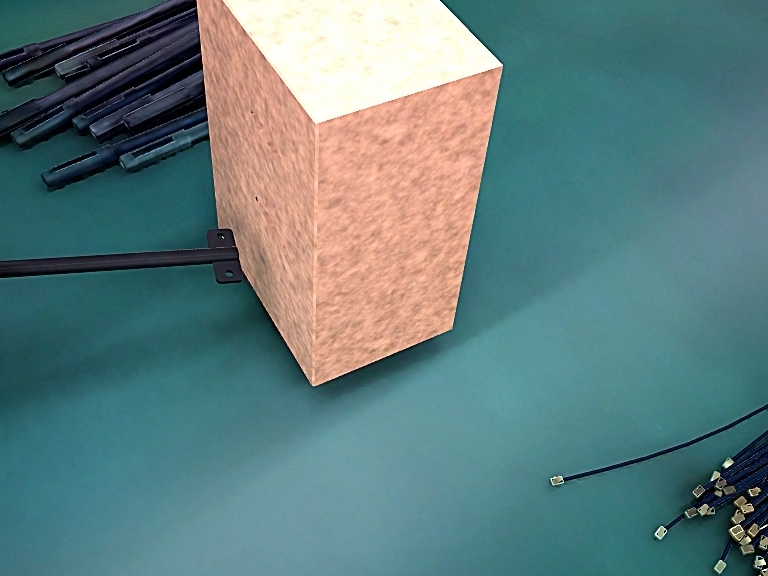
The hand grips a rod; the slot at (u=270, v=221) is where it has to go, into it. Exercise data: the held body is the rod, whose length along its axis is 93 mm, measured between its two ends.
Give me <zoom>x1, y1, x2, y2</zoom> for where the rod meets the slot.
<zoom>0, 110, 350, 460</zoom>
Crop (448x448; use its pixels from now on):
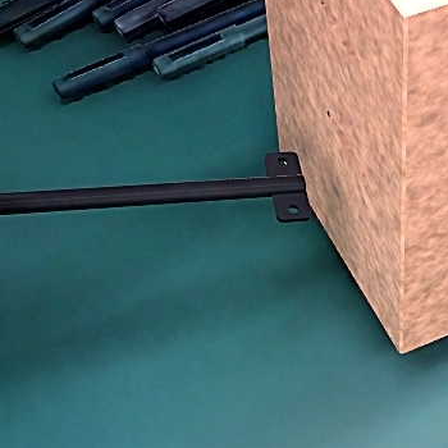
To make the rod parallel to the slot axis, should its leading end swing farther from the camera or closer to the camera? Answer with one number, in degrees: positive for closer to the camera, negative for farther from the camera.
0
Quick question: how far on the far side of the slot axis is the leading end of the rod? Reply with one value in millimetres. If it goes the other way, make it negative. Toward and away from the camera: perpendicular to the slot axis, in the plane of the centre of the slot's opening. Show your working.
Leading end at [304, 184], slot at [345, 142]
Gap along the axis ≈ 9.2 mm
Pushed straight in, it lands at [343, 170]
Its miss has a component of 11.7 px farther from the camera
Scale that way ≈ 1.26 px/mm
Offset = 11.7 / 1.26 = 9.3 mm
=> 9.3
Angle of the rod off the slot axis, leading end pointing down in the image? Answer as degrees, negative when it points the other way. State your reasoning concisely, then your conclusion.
Leading end at [304, 184]
50 mm back along its center line: [60, 200]
If it were straight, that would be at [75, 265]
The difference has a component of 66.3 px up in the image
At about 4.99 px/mm, that's 66.3 / 4.99 = 13.3 mm
Its rear end leans asin(13.3 / 50) = 15° that way, so its leading end points down in the image
=> 15
